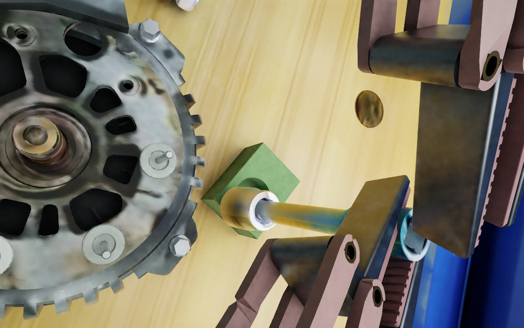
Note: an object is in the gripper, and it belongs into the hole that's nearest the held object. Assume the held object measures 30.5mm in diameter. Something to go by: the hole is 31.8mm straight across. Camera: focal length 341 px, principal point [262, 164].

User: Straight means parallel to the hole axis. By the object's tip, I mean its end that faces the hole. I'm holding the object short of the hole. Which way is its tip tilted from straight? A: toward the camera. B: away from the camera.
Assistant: A

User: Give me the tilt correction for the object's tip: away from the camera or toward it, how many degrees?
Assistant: Away from the camera, 10°

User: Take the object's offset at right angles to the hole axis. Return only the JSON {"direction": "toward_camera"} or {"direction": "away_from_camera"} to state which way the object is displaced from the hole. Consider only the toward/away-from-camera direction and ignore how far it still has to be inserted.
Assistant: {"direction": "toward_camera"}

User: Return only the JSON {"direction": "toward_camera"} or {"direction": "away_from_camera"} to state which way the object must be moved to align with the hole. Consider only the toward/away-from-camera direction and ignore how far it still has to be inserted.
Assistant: {"direction": "away_from_camera"}

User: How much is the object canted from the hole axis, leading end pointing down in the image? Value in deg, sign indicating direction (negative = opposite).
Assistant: -2

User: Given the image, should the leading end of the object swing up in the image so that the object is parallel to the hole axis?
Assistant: no
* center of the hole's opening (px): [252, 196]
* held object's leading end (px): [237, 206]
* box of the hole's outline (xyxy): [234, 177, 269, 216]
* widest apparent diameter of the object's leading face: 41 px
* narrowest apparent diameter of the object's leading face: 34 px
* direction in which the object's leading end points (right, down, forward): [-0.59, 0.03, 0.81]
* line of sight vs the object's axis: 32°
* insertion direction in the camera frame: [-0.44, 0.08, 0.89]
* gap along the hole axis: 12.1 mm
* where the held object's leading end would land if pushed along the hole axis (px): [231, 206]
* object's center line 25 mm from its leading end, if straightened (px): [250, 208]
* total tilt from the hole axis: 10°
